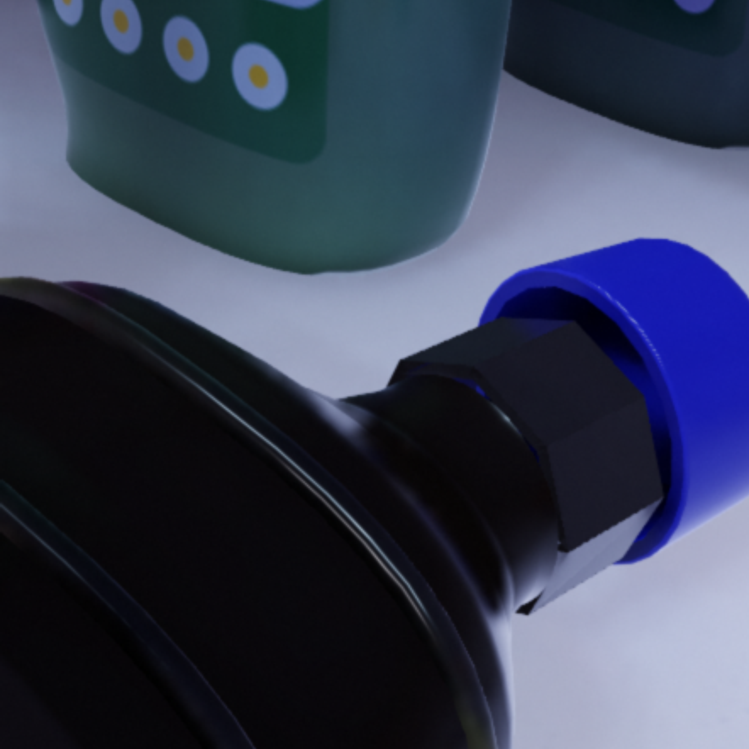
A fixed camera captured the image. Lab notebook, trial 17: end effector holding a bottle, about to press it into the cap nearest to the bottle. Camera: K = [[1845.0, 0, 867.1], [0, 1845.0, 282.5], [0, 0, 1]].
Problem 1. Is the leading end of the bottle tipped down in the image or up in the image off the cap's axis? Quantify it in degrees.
up, 3°
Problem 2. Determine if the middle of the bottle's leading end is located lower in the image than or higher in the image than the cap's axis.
lower
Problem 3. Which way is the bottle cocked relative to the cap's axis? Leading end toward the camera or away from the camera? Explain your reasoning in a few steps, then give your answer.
Leading end at [562, 437]
50 mm back along its center line: [130, 656]
If it were straight, that would be at [102, 638]
The difference has a component of 16.2 px toward the camera
At about 5.17 px/mm, that's 16.2 / 5.17 = 3.1 mm
Its back end leans asin(3.1 / 50) = 4° that way, so its leading end points away from the camera
Answer: away
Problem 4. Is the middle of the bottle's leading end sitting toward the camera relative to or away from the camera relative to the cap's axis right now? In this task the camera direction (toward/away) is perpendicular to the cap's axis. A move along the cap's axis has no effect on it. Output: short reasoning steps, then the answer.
Leading end at [562, 437], cap at [573, 419]
Gap along the axis ≈ 3.8 mm
Pushed straight in, it lands at [589, 425]
Its miss has a component of 12.5 px toward the camera
Scale that way ≈ 5.91 px/mm
Offset = 12.5 / 5.91 = 2.1 mm
Answer: toward
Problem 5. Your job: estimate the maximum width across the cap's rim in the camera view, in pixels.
276 px
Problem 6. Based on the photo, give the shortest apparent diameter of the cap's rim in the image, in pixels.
167 px
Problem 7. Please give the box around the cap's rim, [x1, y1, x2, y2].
[483, 286, 671, 548]
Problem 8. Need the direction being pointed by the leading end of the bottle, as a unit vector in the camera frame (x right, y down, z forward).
[0.57, -0.29, 0.77]
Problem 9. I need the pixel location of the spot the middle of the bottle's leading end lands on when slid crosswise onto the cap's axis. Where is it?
[545, 430]
